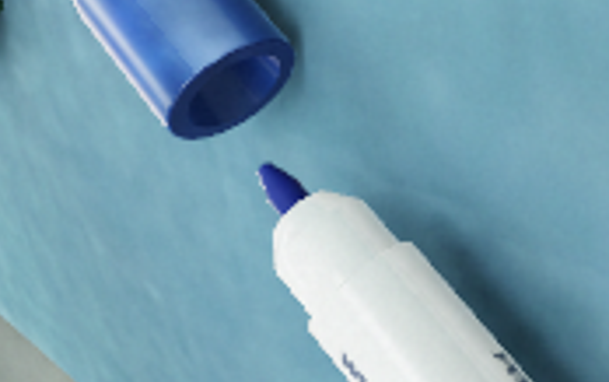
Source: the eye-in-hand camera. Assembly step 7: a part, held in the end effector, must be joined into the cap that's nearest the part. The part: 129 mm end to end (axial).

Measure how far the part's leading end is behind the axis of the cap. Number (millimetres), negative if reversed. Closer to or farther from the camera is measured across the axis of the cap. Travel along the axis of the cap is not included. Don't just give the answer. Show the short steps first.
Leading end at (264, 167), cap at (235, 91)
Gap along the axis ≈ 12.1 mm
Pushed straight in, it lands at (210, 100)
Its miss has a component of 7.0 px toward the viewer
Scale that way ≈ 3.57 px/mm
Offset = 7.0 / 3.57 = 2.0 mm
Answer: -2.0
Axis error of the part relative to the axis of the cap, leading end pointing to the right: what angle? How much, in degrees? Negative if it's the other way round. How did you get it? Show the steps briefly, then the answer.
Leading end at (264, 167)
30 mm back along its center line: (413, 347)
If it were straight, that would be at (409, 350)
The difference has a component of 4.7 px to the right
At about 8.88 px/mm, that's 4.7 / 8.88 = 0.5 mm
Its back end leans asin(0.5 / 30) = 1° that way, so its leading end points to the left
Answer: -1
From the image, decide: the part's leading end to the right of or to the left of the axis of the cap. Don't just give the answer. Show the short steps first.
Leading end at (264, 167), cap at (235, 91)
Gap along the axis ≈ 12.1 mm
Pushed straight in, it lands at (210, 100)
Its miss has a component of 24.7 px to the left
Scale that way ≈ 7.91 px/mm
Offset = 24.7 / 7.91 = 3.1 mm
Answer: left
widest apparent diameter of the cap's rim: 106 px
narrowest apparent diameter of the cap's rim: 48 px
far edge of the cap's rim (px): (249, 109)
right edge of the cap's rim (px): (278, 61)
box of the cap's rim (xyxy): [187, 55, 279, 127]
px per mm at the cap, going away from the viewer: 3.5
